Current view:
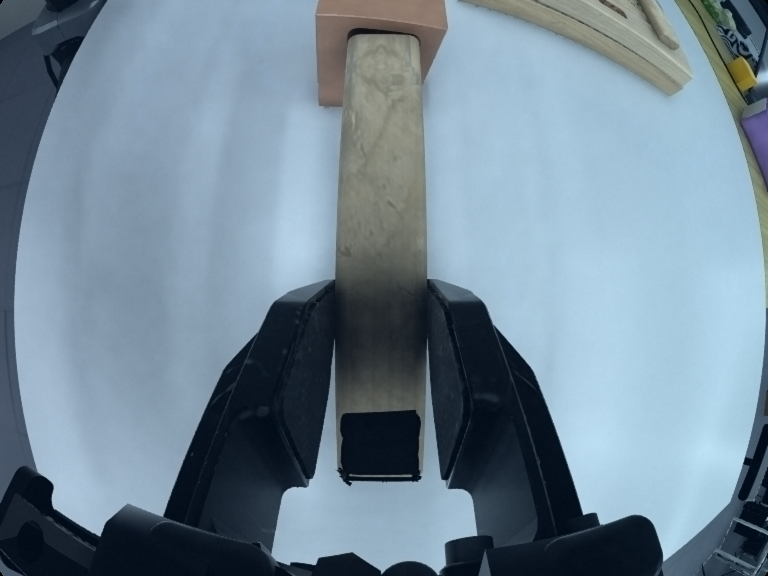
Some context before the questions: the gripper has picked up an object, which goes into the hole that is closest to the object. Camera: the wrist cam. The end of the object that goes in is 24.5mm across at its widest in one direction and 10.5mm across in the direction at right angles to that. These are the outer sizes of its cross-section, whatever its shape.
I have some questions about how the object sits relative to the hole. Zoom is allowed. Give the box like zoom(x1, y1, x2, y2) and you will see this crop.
zoom(240, 0, 570, 330)
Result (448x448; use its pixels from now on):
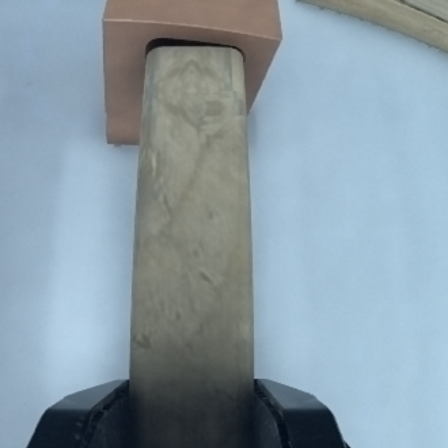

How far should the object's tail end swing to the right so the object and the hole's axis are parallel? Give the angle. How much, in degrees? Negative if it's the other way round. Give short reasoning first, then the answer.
Leading end at (194, 58)
50 mm back along its center line: (192, 223)
If it were straight, that would be at (188, 223)
The difference has a component of 4.3 px to the right
At about 4.73 px/mm, that's 4.3 / 4.73 = 0.9 mm
Its tail end leans asin(0.9 / 50) = 1° that way, so its leading end points to the left
Answer: -1

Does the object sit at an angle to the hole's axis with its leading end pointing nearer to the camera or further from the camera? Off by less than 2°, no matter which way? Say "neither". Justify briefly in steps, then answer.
If it were straight, the object would be seen about 44° from end-on
It's seen about 44° from end-on
Its tail end leans 44 - 44 = 0°
Answer: neither

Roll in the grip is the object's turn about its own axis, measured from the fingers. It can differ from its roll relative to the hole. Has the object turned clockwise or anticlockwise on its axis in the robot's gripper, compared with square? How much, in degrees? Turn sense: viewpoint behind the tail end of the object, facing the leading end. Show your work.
Across its leading end, its midline runs from (147, 58) to (242, 59)
Square in the fingers, that would run from (147, 59) to (242, 58)
So it's rolled about 2° clockwise
Answer: Clockwise, 2°

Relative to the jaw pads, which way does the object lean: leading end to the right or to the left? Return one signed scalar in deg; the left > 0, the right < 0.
0

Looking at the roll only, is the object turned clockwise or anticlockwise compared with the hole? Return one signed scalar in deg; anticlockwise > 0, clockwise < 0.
8

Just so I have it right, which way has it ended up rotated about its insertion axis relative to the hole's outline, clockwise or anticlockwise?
Anticlockwise

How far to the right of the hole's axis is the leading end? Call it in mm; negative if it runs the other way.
-0.1

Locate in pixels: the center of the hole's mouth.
(195, 56)

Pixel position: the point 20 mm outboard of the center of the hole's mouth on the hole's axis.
(192, 111)

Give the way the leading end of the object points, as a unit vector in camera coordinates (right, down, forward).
[0.01, -1.00, 0.05]

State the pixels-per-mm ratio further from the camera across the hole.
2.5

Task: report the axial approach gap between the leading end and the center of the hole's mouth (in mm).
0.9 mm

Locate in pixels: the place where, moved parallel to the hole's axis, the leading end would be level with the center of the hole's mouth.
(194, 56)
